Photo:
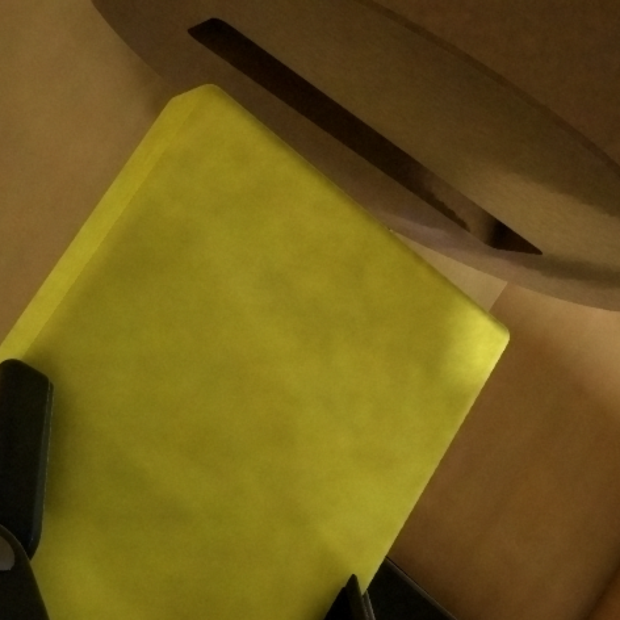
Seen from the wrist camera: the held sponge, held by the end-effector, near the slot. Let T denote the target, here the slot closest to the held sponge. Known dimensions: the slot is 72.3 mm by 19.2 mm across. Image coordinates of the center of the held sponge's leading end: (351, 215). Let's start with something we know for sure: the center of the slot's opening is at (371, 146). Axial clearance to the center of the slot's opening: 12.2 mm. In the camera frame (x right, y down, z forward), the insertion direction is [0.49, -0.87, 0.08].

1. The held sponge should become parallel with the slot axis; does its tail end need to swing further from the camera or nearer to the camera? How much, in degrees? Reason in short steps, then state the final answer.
If it were straight, the held sponge would be seen about 79° from end-on
It's seen about 72° from end-on
Its tail end leans 79 - 72 = 7° nearer to the camera, so its leading end points further from the camera
=> Further, 7 deg

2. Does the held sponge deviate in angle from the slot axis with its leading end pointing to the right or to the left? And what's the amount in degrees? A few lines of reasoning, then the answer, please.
Leading end at (351, 215)
50 mm back along its center line: (195, 465)
If it were straight, that would be at (206, 471)
The difference has a component of 12.6 px to the left
At about 6.05 px/mm, that's 12.6 / 6.05 = 2.1 mm
Its tail end leans asin(2.1 / 50) = 2° that way, so its leading end points to the right
=> Right, 2 deg

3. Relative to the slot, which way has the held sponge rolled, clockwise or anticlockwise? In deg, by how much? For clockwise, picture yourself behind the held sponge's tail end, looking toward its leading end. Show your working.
Across its leading end, its midline runs from (192, 84) to (489, 329)
Matched to the slot, that would run from (190, 84) to (491, 329)
So it's rolled about 1° clockwise
=> Clockwise, 1 deg

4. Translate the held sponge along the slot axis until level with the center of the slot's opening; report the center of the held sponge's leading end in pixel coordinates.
(386, 155)
